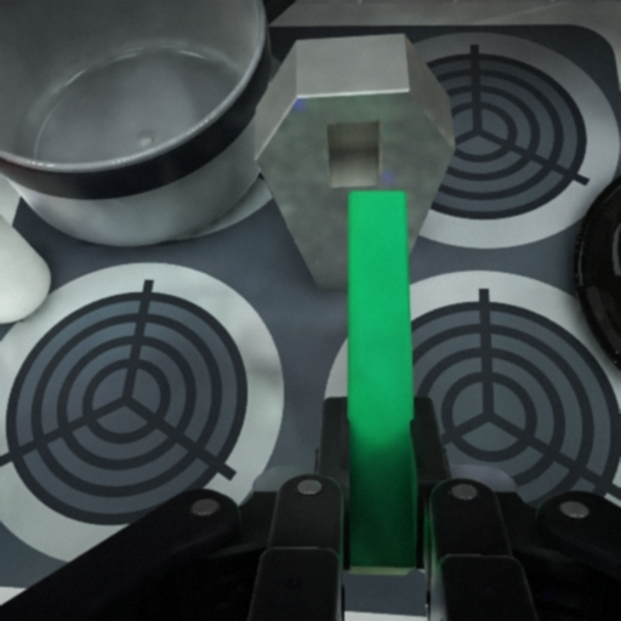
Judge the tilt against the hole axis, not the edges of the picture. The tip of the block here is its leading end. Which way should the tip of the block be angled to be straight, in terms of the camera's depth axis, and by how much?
Away from the camera, 3°
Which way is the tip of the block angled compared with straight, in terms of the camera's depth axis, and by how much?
Toward the camera, 3°
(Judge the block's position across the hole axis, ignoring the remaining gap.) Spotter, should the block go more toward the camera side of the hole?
No
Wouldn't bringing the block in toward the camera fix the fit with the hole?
No
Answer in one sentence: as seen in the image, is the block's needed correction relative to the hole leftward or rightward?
Its needed correction is leftward.
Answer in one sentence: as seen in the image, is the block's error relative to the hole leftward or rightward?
Its error is rightward.
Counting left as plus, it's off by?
-4.9 mm
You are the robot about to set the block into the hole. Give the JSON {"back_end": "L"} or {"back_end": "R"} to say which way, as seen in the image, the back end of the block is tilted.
{"back_end": "L"}
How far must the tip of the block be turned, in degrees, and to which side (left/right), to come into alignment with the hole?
2 degrees, left
